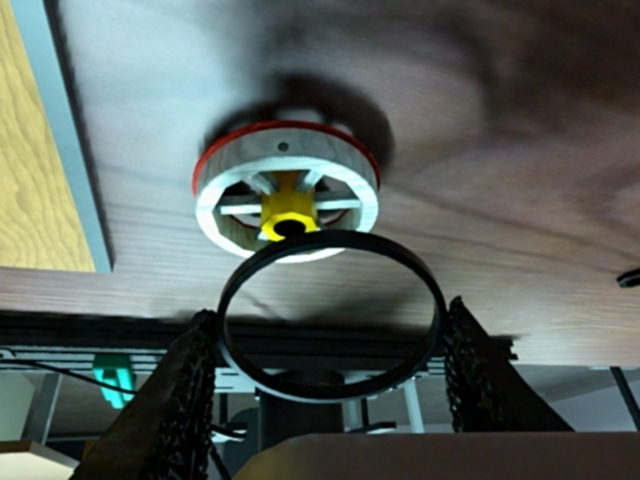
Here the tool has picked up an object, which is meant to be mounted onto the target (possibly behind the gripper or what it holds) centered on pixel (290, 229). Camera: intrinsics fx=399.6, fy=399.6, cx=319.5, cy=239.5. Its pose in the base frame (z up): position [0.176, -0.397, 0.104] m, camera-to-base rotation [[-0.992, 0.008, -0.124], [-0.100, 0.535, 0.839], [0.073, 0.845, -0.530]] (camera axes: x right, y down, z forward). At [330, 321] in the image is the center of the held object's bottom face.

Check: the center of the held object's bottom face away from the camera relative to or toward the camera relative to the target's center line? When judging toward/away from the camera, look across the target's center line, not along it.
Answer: Away
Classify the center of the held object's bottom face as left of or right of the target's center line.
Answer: Right
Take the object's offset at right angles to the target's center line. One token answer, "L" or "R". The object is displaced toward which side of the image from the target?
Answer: R
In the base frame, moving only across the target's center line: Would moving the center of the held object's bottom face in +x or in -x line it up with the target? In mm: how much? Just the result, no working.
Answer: +x, 12.2 mm
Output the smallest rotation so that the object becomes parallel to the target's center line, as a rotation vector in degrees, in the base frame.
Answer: [-23, -4, 0]
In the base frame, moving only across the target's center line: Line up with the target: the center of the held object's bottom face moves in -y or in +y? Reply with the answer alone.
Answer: -y
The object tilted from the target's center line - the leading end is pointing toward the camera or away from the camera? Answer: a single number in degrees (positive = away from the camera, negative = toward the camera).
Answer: 23
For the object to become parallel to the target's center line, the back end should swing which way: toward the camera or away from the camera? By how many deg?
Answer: Away, 23 degrees
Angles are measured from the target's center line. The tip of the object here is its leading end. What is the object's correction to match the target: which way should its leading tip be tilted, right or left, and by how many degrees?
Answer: Left, 2 degrees
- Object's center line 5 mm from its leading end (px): [331, 333]
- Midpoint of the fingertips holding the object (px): [330, 315]
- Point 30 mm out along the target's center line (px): [293, 307]
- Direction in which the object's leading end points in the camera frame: [-0.04, -0.57, 0.82]
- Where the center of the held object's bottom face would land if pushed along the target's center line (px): [322, 235]
